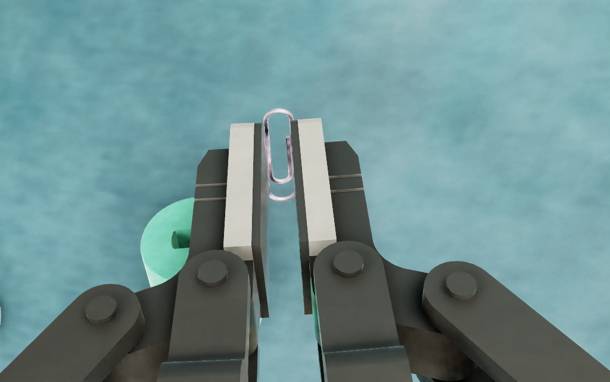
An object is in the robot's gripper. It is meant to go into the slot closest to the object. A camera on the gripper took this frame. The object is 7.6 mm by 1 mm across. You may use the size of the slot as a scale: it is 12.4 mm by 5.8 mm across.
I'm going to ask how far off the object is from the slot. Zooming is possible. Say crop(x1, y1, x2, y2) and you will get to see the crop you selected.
crop(40, 0, 420, 380)
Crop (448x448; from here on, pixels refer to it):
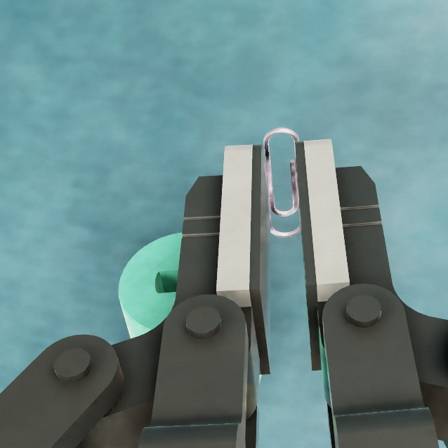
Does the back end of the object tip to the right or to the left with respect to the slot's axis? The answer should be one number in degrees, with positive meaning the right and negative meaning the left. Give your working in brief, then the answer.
Leading end at (286, 236)
20 mm back along its center line: (280, 164)
If it were straight, that would be at (282, 164)
The difference has a component of 1.8 px to the left
At about 5.33 px/mm, that's 1.8 / 5.33 = 0.3 mm
Its back end leans asin(0.3 / 20) = 1° that way, so its leading end points to the right
Answer: -1
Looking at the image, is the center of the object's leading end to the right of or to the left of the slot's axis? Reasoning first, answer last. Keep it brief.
Leading end at (286, 236), slot at (185, 280)
Gap along the axis ≈ 5.4 mm
Pushed straight in, it lands at (287, 253)
Its miss has a component of 104.8 px to the right
Scale that way ≈ 4.87 px/mm
Offset = 104.8 / 4.87 = 21.5 mm
Answer: right
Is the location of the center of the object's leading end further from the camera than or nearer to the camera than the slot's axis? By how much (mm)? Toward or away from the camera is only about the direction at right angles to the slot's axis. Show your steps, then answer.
Leading end at (286, 236), slot at (185, 280)
Gap along the axis ≈ 5.4 mm
Pushed straight in, it lands at (287, 253)
Its miss has a component of 12.7 px further from the camera
Scale that way ≈ 3.68 px/mm
Offset = 12.7 / 3.68 = 3.5 mm
Answer: further, 3.5 mm
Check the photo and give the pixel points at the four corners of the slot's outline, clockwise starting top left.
(155, 271), (215, 267), (216, 289), (154, 293)
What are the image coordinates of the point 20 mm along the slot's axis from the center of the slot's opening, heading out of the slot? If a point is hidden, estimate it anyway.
(172, 211)
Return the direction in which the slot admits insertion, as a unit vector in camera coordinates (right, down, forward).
[0.02, 0.68, 0.73]
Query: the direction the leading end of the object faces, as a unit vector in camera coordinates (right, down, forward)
[0.04, 0.68, 0.73]
